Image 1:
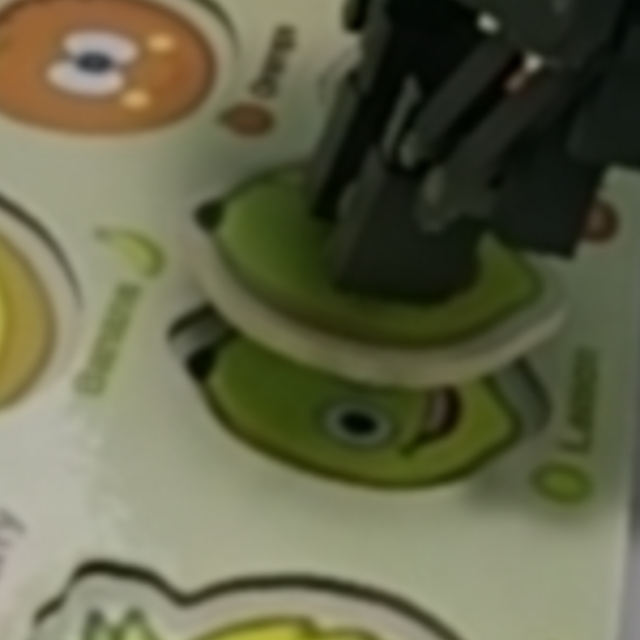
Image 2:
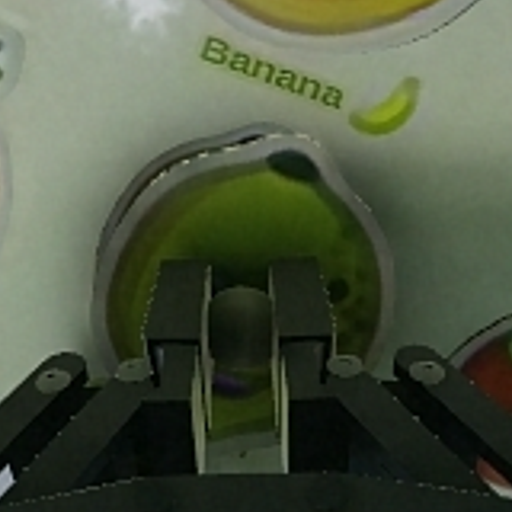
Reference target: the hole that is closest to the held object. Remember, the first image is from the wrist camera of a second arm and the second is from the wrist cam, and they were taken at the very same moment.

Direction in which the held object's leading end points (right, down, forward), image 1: [0.00, 0.76, 0.65]
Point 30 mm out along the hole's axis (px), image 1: [392, 208]
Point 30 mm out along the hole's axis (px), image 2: [223, 337]
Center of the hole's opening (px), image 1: [362, 368]
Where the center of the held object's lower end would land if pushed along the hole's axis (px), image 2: [243, 274]

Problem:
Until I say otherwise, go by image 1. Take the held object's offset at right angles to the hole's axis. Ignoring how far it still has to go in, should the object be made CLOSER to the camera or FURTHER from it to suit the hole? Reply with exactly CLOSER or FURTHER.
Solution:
CLOSER

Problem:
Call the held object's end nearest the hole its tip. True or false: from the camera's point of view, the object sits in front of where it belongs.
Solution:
False
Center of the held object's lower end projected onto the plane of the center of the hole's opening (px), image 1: [354, 355]

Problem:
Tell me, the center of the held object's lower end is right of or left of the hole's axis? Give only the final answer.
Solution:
Left

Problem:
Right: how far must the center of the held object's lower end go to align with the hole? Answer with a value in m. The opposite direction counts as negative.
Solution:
+0.0015
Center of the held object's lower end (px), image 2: [243, 303]
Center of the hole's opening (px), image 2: [227, 277]
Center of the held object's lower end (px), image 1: [370, 270]

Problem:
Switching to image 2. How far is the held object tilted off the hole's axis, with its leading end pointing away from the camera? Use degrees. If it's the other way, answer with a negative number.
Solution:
-1.4

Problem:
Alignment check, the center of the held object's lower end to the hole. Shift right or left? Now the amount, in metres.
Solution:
Left, 0.0029 m
